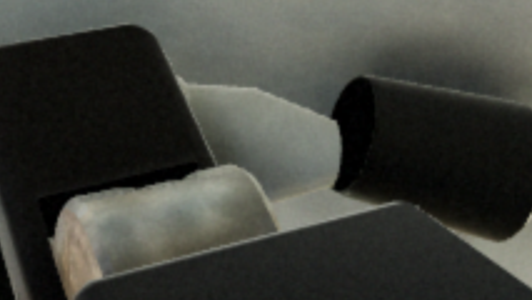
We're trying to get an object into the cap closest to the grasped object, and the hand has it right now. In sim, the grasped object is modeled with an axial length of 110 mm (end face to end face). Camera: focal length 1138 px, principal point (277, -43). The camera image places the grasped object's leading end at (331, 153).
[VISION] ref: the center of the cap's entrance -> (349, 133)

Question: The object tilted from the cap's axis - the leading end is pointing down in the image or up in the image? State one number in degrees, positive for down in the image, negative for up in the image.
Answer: -10

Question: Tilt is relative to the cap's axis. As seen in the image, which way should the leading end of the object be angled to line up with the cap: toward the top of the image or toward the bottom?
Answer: bottom

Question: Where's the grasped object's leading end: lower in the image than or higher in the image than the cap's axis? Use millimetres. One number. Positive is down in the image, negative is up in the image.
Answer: 2.8

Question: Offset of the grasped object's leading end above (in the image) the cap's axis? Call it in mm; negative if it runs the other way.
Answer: -2.8

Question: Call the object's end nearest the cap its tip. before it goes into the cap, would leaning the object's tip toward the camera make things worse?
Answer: yes

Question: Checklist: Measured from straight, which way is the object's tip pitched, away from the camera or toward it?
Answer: The tip is pitched 6° toward the camera.

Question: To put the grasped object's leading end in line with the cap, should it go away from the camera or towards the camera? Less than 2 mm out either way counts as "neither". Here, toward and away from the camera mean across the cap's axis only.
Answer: Away

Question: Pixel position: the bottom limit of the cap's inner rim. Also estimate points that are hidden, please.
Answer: (336, 190)

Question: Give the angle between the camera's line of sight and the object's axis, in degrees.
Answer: 74°

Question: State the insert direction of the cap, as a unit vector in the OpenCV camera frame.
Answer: [0.92, 0.26, 0.30]

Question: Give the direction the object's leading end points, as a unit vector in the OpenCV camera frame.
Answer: [0.97, 0.09, 0.22]

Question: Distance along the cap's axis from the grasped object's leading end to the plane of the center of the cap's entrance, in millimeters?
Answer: 4.3 mm

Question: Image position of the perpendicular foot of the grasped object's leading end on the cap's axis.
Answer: (318, 126)

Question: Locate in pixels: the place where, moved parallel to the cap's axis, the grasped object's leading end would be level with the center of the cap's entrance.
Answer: (363, 160)

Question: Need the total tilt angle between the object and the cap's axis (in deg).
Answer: 12°
